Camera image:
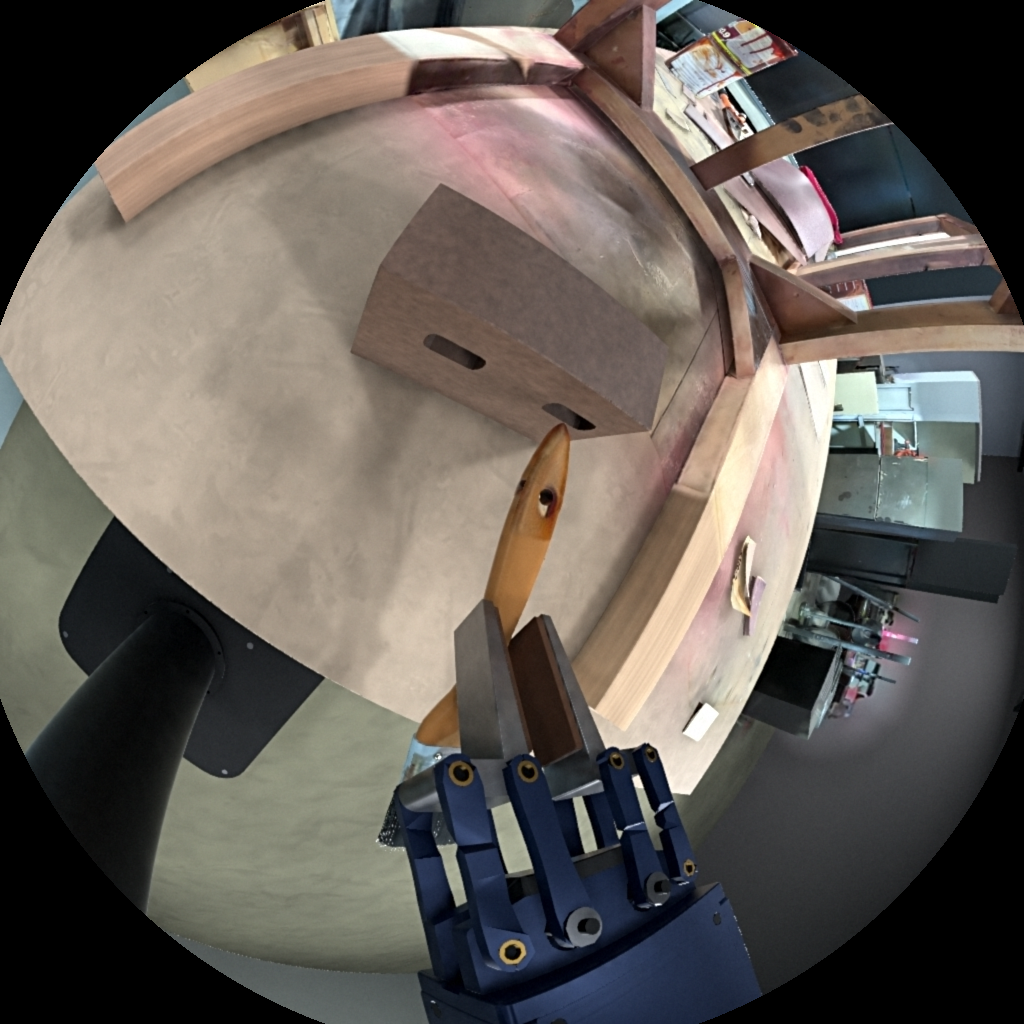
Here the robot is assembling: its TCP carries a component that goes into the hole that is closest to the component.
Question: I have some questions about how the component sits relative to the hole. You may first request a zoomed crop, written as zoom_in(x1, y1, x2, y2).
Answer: zoom_in(460, 340, 690, 570)
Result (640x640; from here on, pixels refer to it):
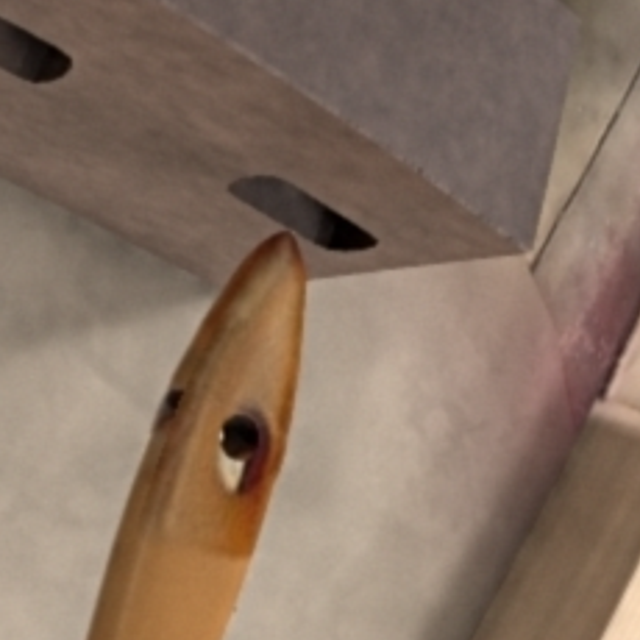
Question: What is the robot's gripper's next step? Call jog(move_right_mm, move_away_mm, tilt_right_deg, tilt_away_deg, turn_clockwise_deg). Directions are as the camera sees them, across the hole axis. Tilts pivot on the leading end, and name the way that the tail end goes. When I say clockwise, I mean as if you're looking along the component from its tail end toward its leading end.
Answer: jog(1.7, 6.9, 0, 0, 0)
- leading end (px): (286, 233)
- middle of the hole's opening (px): (303, 215)
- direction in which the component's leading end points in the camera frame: [0.32, -0.94, 0.10]
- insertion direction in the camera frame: [0.32, -0.94, 0.10]
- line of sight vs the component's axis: 69°
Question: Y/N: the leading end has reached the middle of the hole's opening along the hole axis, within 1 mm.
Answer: no
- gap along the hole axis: 6 mm
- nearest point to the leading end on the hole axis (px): (292, 251)
